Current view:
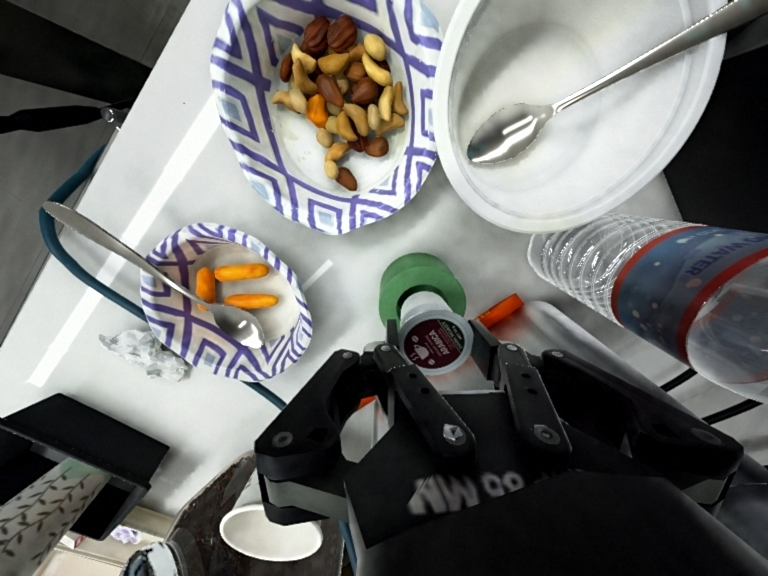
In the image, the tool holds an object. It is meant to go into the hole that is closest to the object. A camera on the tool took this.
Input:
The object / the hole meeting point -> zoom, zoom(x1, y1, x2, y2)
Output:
zoom(360, 270, 480, 390)
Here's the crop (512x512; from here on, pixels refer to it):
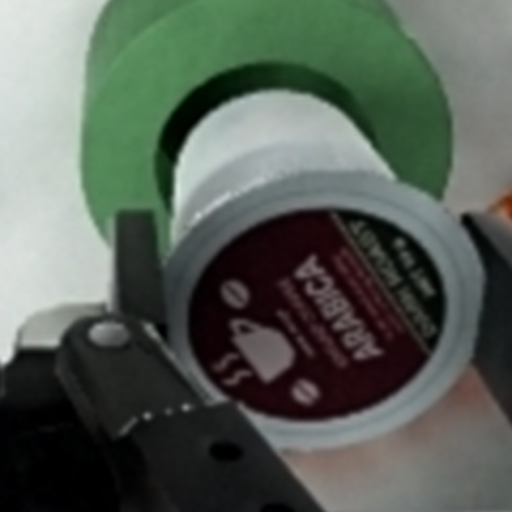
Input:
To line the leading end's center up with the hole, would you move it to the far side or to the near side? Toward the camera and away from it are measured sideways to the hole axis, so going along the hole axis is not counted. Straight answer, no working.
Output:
Far side
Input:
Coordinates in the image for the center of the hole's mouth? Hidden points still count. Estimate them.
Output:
[265, 163]
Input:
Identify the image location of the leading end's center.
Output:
[271, 176]
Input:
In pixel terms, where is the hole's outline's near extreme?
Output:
[238, 65]
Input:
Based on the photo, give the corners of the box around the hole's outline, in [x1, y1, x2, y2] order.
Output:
[154, 61, 376, 258]
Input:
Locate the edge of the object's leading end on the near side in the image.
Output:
[248, 92]
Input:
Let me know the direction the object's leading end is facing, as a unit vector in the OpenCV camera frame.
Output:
[0.00, -0.39, 0.92]
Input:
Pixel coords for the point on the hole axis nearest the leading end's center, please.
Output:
[271, 186]
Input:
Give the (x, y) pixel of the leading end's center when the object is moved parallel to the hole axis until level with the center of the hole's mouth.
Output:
[265, 153]
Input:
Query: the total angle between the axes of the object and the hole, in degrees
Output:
1
